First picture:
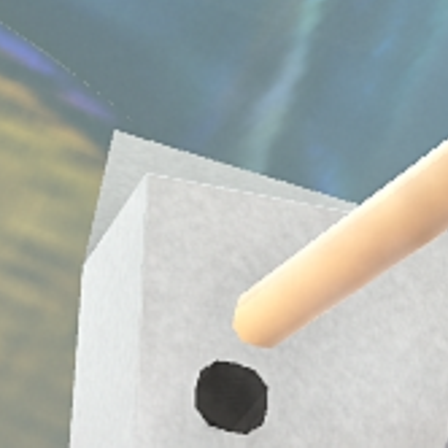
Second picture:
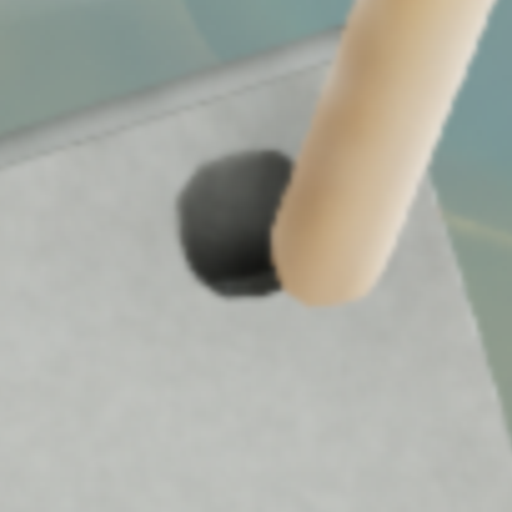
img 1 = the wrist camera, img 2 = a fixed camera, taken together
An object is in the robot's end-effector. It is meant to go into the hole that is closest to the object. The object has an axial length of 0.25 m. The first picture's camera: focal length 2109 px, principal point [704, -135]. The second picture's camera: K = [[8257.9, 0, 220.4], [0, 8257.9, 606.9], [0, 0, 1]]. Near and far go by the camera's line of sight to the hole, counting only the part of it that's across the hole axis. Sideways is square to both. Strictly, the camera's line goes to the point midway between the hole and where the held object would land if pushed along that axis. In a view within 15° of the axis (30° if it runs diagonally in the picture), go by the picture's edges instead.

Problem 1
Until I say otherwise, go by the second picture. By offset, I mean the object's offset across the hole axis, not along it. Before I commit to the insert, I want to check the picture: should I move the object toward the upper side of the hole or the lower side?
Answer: Move it toward the upper side in the picture.
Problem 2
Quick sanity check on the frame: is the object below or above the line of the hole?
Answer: Below
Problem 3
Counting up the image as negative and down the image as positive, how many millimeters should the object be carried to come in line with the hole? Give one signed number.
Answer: -0.8 mm
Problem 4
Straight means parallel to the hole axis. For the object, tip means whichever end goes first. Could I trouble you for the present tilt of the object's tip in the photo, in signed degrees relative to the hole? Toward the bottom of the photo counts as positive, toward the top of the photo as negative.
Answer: +16.9°
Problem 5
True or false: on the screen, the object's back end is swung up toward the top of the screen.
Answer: True
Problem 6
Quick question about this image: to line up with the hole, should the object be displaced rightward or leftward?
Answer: It should be displaced leftward.
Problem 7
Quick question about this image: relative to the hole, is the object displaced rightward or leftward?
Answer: It's displaced rightward.
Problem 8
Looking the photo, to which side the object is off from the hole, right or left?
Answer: Right
